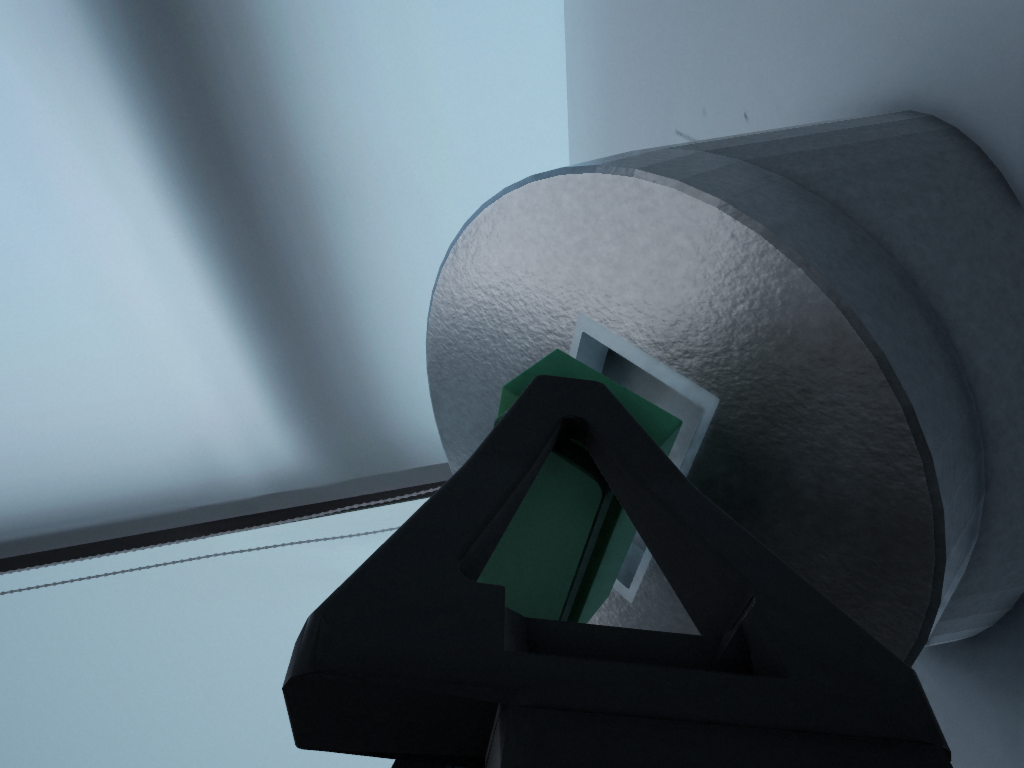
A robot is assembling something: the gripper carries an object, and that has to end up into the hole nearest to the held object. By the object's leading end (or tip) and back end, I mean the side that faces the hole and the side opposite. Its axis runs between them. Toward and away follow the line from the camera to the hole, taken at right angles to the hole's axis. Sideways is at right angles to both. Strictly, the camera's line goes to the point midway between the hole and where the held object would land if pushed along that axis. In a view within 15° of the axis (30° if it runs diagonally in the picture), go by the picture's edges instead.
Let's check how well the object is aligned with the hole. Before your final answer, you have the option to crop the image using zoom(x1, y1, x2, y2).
zoom(380, 30, 970, 620)
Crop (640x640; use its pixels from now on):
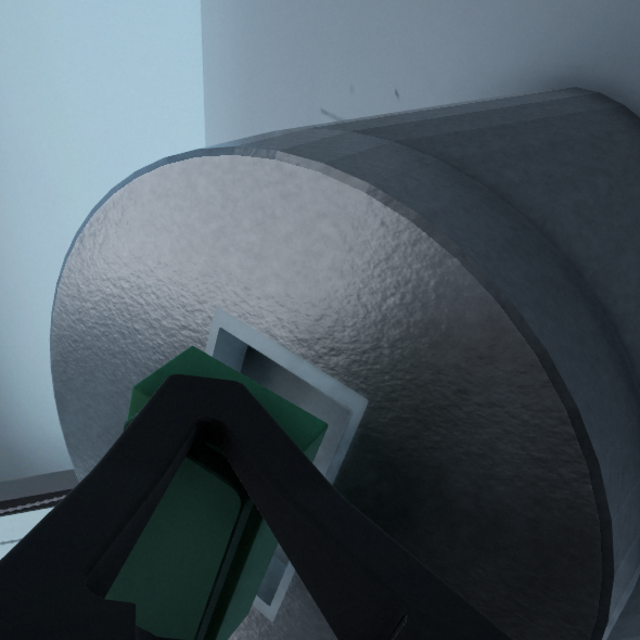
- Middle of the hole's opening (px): (246, 476)
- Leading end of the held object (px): (222, 491)
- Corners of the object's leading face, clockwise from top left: (191, 344), (329, 424), (248, 614), (146, 539)
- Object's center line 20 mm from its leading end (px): (168, 544)
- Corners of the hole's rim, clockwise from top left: (219, 326), (352, 410), (269, 606), (171, 522)
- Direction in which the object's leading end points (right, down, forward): [0.62, -0.43, 0.66]
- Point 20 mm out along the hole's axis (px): (191, 515)
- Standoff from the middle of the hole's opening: 15 mm
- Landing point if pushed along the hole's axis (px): (264, 461)

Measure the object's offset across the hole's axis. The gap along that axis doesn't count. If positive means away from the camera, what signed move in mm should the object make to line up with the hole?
+8 mm

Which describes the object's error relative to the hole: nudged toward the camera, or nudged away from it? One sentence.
It's nudged toward the camera.

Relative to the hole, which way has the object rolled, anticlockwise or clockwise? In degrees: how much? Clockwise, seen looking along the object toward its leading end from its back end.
Clockwise, 1°

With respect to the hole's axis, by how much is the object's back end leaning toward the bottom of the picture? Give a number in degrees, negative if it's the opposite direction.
7

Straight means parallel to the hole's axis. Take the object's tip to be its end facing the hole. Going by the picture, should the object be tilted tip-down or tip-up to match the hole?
tip-down

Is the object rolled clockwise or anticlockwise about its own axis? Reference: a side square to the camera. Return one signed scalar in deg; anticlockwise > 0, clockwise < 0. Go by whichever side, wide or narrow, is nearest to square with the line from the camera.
19

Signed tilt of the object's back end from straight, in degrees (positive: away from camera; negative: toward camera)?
-2°
